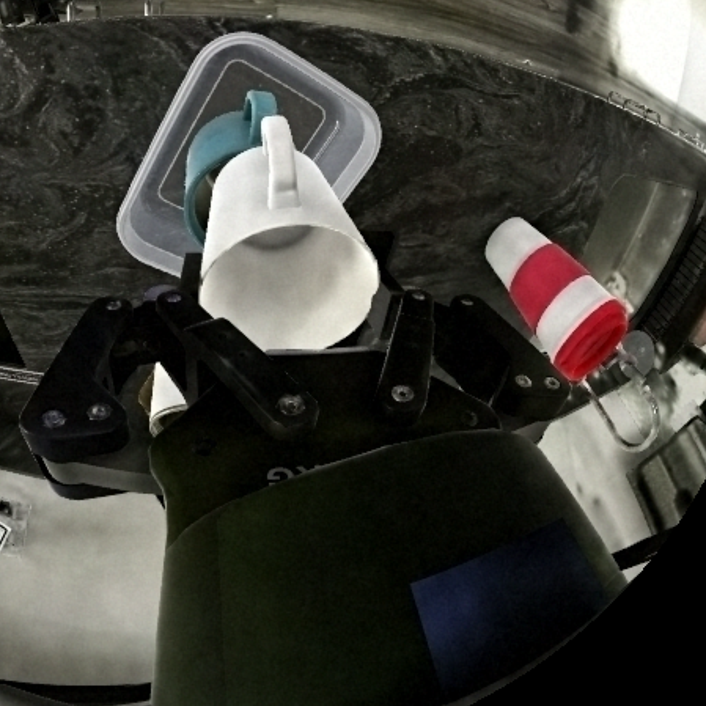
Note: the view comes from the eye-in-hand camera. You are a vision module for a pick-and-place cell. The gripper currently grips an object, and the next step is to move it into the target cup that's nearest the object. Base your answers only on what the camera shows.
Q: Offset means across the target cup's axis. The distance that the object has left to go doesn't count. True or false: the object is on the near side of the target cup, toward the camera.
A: True
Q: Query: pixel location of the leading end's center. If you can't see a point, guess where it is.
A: (269, 199)
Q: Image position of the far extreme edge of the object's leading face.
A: (279, 244)
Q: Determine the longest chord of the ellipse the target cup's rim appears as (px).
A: 122
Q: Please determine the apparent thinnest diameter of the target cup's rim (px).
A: 105
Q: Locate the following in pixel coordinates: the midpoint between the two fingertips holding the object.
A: (279, 265)
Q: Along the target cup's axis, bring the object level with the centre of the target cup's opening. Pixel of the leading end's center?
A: (267, 190)
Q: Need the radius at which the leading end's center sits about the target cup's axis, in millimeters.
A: 17.2
